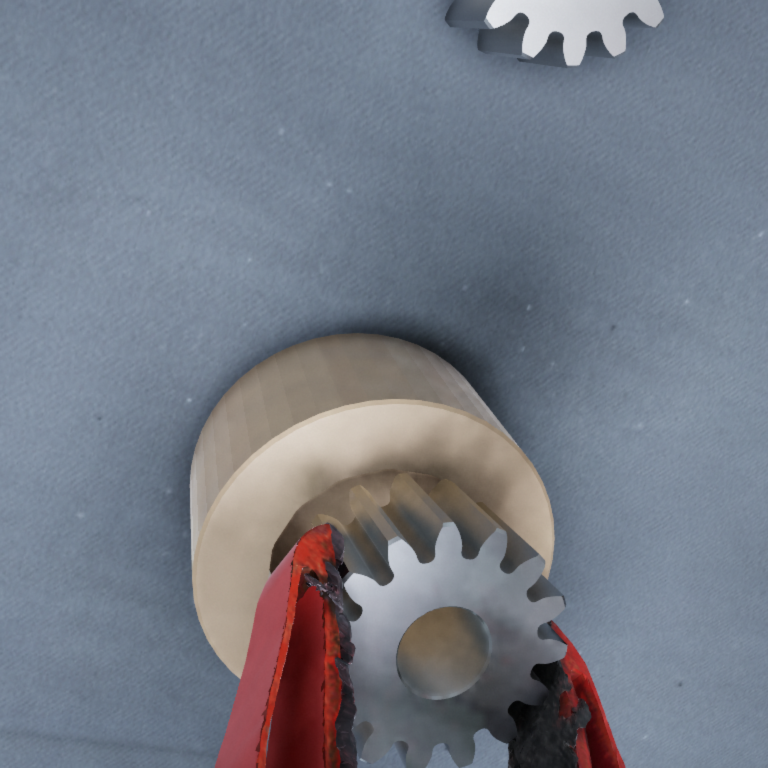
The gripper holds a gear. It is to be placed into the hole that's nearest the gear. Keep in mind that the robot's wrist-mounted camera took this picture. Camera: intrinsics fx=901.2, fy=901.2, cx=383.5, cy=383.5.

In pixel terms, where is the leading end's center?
x=399, y=584
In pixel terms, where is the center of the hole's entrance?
x=381, y=570
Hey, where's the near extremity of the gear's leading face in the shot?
x=359, y=483
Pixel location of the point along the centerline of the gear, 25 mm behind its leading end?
x=443, y=652
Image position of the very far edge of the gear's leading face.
x=436, y=678
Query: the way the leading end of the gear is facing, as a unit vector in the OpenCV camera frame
[-0.26, -0.21, 0.94]
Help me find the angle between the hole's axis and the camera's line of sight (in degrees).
36°
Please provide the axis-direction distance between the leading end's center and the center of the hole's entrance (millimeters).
10.0 mm
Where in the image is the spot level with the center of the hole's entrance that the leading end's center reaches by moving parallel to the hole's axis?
x=387, y=554
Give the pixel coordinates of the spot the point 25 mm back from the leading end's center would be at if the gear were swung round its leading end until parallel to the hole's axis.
x=434, y=676
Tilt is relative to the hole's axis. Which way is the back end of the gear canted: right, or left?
It's canted right.
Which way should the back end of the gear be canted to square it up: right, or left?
It should be canted left.
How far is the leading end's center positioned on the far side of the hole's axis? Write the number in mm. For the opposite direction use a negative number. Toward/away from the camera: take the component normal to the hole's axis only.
-2.9
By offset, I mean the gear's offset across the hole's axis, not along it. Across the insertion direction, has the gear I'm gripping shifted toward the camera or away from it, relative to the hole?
It has shifted toward the camera.
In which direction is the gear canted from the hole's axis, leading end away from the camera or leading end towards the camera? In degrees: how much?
away, 8°
